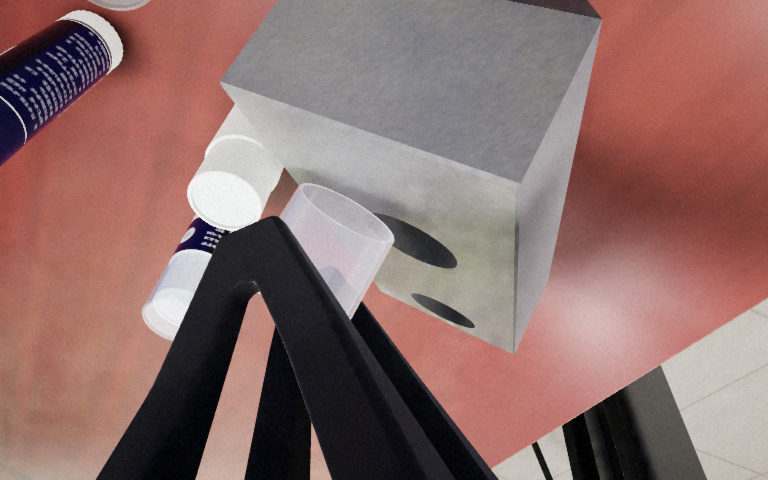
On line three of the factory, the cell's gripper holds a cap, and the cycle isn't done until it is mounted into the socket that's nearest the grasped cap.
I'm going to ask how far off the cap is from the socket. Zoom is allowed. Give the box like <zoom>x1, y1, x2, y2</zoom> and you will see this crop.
<zoom>150, 0, 530, 380</zoom>
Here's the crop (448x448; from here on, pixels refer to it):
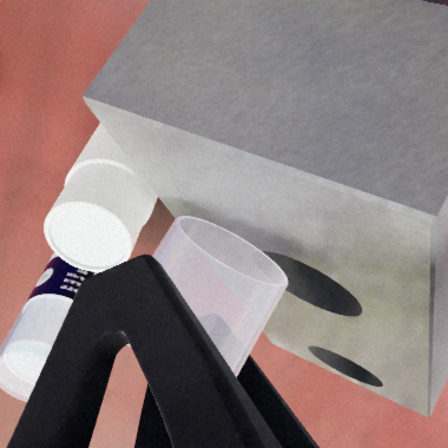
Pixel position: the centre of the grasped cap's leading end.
[231, 252]
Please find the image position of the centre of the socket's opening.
[306, 285]
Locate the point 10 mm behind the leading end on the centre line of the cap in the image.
[206, 296]
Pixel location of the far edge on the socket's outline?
[296, 296]
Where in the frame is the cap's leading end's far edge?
[228, 267]
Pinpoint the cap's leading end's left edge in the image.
[175, 220]
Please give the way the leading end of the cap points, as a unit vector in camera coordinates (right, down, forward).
[0.47, -0.85, 0.24]
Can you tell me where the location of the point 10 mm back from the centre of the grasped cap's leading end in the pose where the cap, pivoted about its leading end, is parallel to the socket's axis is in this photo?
[206, 296]
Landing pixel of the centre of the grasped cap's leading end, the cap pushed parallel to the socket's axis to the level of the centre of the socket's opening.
[242, 234]
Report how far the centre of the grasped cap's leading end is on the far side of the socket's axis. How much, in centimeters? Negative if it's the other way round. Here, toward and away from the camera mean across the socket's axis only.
-0.9
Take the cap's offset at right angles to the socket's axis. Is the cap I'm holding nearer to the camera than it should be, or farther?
It's nearer than it should be.
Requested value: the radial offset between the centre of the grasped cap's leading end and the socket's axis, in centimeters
1.9
